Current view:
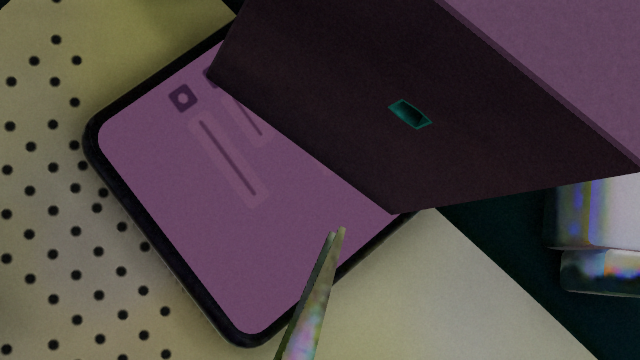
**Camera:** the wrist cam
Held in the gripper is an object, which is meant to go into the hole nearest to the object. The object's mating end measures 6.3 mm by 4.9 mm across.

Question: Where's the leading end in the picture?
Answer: (337, 229)

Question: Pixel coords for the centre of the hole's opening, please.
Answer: (409, 114)

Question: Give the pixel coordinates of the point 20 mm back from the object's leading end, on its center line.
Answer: (305, 325)

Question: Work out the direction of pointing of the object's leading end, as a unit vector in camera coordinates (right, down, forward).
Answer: [0.32, -0.88, 0.35]

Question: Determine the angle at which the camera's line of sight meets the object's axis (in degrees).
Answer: 72.4°

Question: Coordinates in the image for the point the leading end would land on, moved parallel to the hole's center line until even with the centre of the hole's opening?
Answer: (403, 128)

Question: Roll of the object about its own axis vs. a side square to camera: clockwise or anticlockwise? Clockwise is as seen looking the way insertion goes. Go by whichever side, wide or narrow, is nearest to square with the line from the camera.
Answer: Clockwise

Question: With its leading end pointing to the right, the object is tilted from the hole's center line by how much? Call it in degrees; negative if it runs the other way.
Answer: -13.8

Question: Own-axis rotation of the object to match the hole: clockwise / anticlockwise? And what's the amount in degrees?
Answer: Anticlockwise, 0.1°

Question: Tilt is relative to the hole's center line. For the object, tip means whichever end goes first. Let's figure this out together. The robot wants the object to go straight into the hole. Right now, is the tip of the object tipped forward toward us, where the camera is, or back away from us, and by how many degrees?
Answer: Back away from us, 6.5 degrees.

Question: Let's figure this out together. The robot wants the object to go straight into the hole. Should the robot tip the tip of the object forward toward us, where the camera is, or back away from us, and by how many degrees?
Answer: Forward toward us, 6.5 degrees.

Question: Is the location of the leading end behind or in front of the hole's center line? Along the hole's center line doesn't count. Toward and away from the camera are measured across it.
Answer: Behind
